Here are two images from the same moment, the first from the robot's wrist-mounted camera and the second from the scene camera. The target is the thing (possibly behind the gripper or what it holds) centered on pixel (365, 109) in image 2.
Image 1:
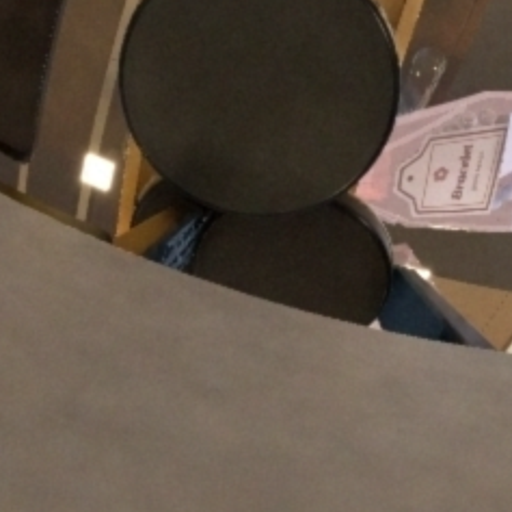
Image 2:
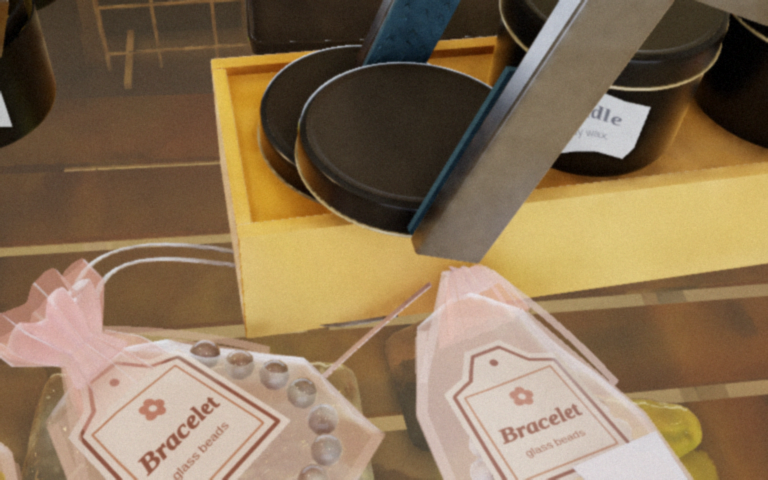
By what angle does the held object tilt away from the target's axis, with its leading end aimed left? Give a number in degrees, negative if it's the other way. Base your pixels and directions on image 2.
-0.4
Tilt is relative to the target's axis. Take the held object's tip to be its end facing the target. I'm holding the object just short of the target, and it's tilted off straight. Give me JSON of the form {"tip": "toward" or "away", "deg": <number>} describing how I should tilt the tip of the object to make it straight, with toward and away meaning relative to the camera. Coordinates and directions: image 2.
{"tip": "away", "deg": 4.2}
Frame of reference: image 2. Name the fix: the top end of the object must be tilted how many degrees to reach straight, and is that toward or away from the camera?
4.2 degrees toward the camera
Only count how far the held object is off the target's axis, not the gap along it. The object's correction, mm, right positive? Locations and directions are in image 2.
-15.1 mm
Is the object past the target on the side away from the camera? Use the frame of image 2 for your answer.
No
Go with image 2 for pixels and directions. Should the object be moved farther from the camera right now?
Yes
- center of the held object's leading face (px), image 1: (293, 263)
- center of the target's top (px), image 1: (216, 254)
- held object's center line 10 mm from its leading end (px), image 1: (290, 280)
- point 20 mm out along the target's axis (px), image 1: (206, 290)
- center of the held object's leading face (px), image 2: (411, 155)
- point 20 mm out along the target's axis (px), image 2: (370, 57)
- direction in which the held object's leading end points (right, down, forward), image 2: [-0.07, 0.69, 0.72]
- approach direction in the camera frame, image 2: [-0.08, 0.64, 0.77]
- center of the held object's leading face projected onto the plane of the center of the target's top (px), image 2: (410, 165)
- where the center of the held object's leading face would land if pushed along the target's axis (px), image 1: (293, 256)
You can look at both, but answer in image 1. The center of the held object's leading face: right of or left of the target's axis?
right
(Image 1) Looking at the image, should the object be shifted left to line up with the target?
Yes
